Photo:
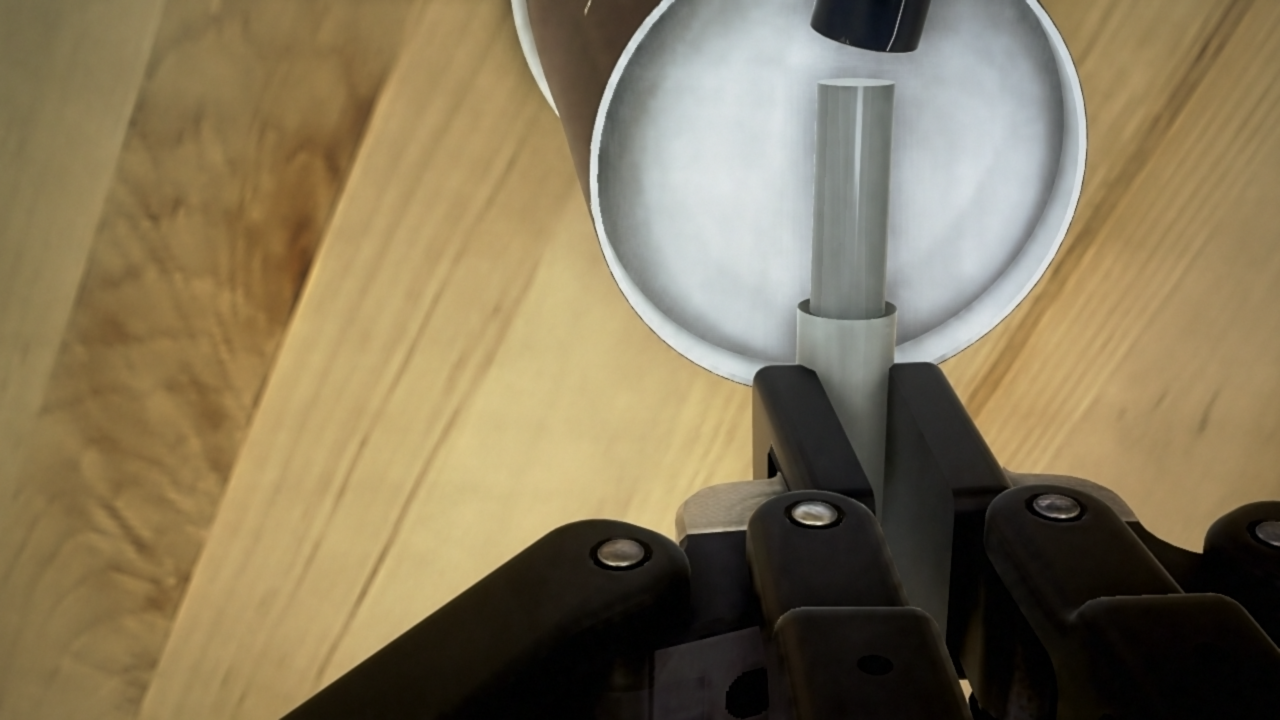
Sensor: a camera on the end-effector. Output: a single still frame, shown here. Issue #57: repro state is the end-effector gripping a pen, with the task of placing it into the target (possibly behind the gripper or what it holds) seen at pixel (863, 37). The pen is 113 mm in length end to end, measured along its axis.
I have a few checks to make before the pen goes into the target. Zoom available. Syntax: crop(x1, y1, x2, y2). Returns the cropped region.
crop(680, 0, 1090, 410)
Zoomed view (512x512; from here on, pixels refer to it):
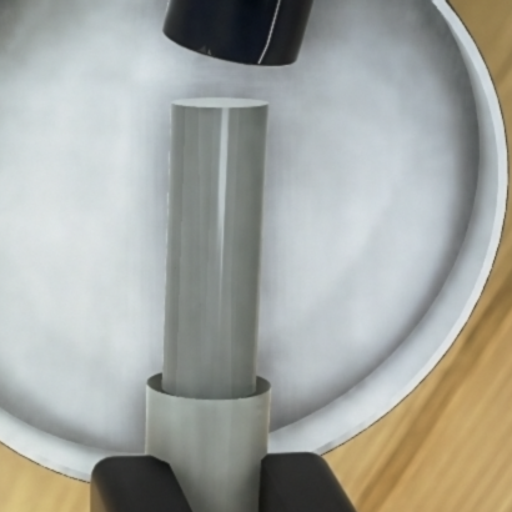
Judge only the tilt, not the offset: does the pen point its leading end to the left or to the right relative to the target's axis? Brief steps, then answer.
Leading end at (219, 102)
30 mm back along its center line: (207, 417)
If it were straight, that would be at (146, 393)
The difference has a component of 63.8 px to the right
At about 10.26 px/mm, that's 63.8 / 10.26 = 6.2 mm
Its rear end leans asin(6.2 / 30) = 12° that way, so its leading end points to the left
Final answer: Left
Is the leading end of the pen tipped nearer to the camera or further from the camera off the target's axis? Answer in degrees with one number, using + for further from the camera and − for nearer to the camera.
8
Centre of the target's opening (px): (229, 46)
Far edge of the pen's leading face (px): (222, 97)
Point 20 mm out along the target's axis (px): (177, 253)
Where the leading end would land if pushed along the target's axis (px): (234, 42)
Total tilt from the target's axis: 14°
